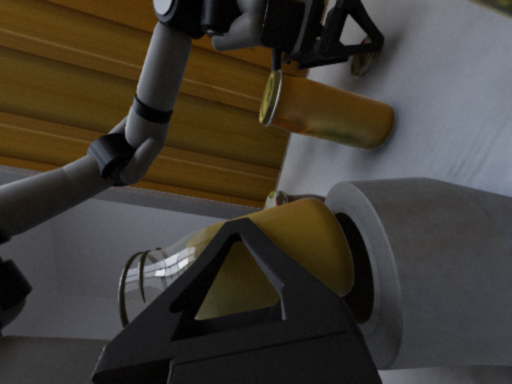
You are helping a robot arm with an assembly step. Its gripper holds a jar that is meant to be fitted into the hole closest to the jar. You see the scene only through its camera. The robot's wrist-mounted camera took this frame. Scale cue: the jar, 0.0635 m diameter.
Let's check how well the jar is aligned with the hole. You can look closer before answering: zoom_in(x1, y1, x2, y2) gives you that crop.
zoom_in(100, 74, 410, 384)
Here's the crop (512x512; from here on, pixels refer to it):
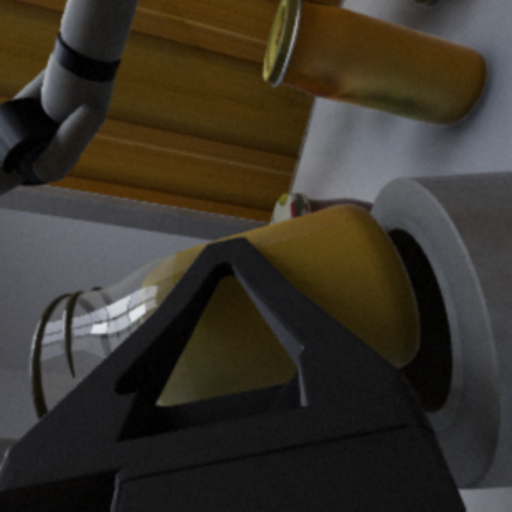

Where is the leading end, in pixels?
(382, 276)

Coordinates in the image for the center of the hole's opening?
(405, 313)

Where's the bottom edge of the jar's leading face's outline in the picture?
(410, 352)

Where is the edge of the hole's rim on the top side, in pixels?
(391, 229)

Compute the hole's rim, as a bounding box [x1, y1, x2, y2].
[376, 228, 452, 412]

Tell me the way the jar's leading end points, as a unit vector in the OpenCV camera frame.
[0.96, -0.27, 0.05]

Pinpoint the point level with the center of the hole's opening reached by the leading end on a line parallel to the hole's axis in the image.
(397, 275)

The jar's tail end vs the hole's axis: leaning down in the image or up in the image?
down
